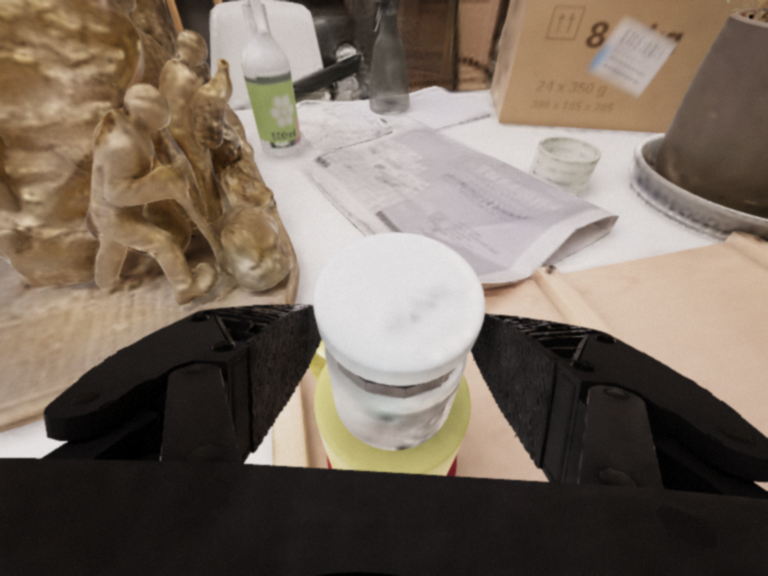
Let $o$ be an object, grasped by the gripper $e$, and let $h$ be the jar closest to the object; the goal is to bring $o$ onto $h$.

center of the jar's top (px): [397, 325]
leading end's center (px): [397, 307]
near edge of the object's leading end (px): [392, 385]
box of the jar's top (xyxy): [328, 278, 464, 388]
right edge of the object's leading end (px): [479, 314]
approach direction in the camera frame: [-0.01, 0.69, 0.72]
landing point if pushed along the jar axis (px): [396, 323]
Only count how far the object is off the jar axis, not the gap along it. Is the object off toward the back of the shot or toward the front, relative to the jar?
Toward the back
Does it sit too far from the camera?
Yes.
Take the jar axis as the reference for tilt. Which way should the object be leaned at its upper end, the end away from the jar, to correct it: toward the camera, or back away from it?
Back away from it
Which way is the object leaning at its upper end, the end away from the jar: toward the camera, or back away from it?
Toward the camera
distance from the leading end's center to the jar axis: 0.8 mm
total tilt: 6°
